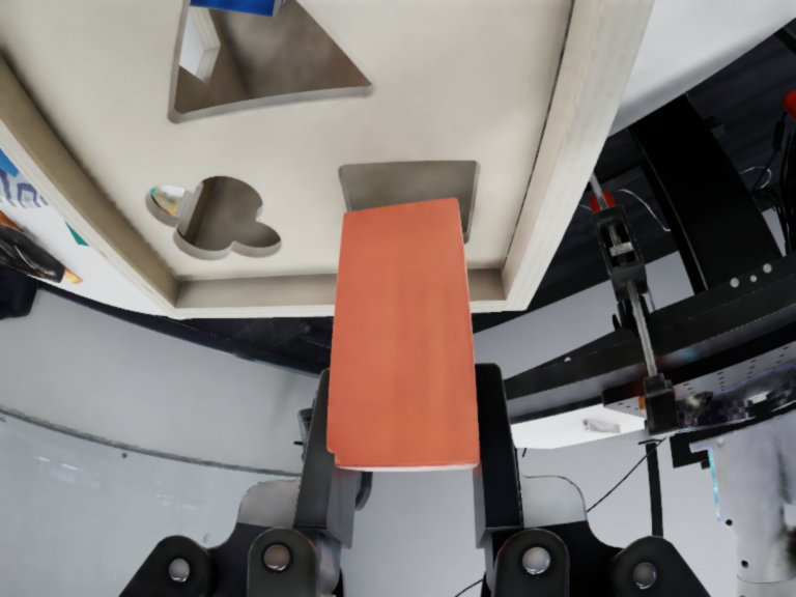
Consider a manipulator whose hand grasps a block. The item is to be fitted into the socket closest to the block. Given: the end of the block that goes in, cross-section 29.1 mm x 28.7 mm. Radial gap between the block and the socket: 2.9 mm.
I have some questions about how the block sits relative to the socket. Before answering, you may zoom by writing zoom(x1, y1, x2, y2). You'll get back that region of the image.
zoom(160, 90, 650, 580)
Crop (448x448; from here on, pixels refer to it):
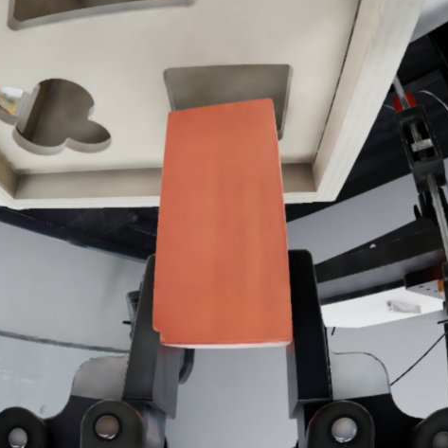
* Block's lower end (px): (228, 133)
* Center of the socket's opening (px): (229, 108)
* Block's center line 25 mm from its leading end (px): (230, 210)
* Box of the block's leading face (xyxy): [167, 95, 279, 163]
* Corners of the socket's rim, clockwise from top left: (162, 68), (293, 64), (282, 140), (180, 143)
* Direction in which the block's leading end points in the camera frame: [-0.01, -0.89, 0.45]
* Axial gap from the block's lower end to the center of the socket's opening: 6 mm
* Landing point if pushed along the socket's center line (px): (228, 117)
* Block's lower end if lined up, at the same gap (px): (230, 125)
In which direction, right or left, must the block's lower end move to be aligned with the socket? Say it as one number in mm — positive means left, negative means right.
-1
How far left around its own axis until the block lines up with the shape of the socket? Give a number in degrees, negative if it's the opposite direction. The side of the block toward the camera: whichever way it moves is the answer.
-9
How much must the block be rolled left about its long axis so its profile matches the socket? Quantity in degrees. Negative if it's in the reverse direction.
-9
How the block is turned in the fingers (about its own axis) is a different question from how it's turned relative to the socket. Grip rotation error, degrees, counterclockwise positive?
+7°
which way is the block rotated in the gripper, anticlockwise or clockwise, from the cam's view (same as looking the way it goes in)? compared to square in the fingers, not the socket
anticlockwise
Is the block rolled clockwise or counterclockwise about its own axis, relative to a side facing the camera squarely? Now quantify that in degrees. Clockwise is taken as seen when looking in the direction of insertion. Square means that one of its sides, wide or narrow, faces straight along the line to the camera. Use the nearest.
10° counterclockwise
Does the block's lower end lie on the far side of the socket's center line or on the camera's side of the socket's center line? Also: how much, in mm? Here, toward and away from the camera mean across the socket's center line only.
4 mm to the far side
